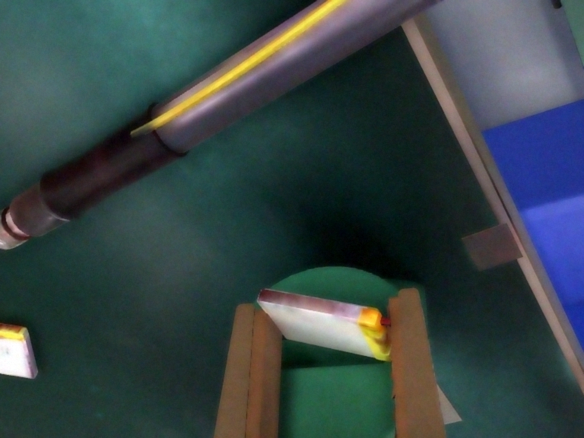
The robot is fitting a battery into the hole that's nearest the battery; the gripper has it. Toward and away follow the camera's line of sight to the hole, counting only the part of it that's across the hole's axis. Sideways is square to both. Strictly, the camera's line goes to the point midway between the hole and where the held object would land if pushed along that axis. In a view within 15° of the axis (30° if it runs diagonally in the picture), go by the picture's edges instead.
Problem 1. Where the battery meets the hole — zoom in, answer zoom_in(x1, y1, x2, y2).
zoom_in(200, 128, 510, 438)
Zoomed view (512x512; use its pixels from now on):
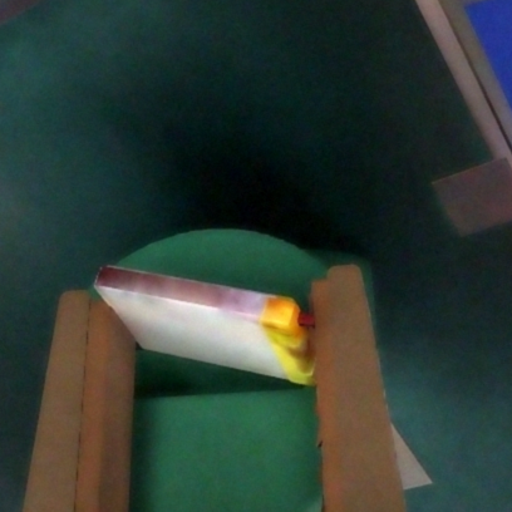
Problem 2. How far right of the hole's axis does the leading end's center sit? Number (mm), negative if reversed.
4.3
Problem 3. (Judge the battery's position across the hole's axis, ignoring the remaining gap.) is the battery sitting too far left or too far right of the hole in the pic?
too far right
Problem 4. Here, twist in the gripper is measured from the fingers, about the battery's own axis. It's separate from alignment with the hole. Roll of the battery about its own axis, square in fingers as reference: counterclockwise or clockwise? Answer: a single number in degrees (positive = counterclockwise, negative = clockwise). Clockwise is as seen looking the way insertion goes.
-17
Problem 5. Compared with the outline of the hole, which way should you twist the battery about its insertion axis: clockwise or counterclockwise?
Twist it counterclockwise.
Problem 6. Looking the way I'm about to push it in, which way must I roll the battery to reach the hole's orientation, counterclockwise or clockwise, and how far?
Counterclockwise, 17°.
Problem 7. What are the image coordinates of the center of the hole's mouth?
(202, 370)
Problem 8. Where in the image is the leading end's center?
(229, 357)
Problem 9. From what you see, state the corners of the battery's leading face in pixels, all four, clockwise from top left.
(148, 326), (325, 362), (318, 390), (139, 351)
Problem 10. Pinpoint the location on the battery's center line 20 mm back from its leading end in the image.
(197, 289)
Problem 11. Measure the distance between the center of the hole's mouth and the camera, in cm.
14.5 cm
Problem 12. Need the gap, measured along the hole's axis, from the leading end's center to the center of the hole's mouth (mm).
0.5 mm
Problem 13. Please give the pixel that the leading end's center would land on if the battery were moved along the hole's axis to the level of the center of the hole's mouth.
(229, 358)
